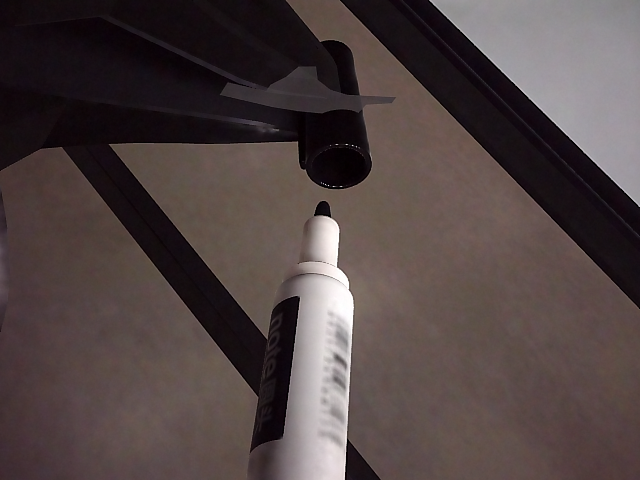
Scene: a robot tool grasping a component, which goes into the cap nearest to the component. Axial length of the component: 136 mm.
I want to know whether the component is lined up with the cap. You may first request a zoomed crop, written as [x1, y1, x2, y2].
[200, 100, 430, 330]
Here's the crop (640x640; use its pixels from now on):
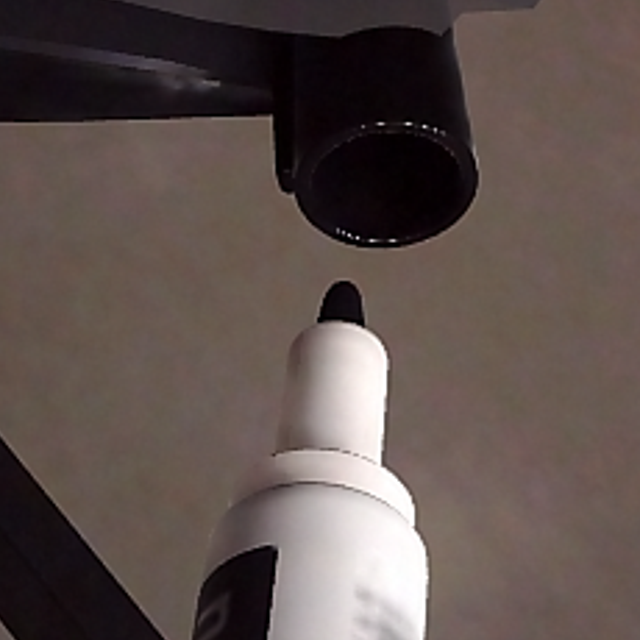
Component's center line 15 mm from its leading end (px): (330, 428)

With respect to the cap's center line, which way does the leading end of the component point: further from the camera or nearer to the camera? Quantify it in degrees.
Further, 7°

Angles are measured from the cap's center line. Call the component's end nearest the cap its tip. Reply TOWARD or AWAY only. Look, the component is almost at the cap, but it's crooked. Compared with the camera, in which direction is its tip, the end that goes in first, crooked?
AWAY
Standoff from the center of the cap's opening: 7.2 mm
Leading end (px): (345, 285)
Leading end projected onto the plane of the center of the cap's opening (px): (340, 215)

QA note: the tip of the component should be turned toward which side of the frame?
Left

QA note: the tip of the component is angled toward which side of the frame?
Right
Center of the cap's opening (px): (386, 188)

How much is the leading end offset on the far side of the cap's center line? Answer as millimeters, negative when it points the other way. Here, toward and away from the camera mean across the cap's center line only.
2.7
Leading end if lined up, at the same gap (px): (392, 258)
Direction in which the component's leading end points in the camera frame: [0.07, -0.71, 0.70]
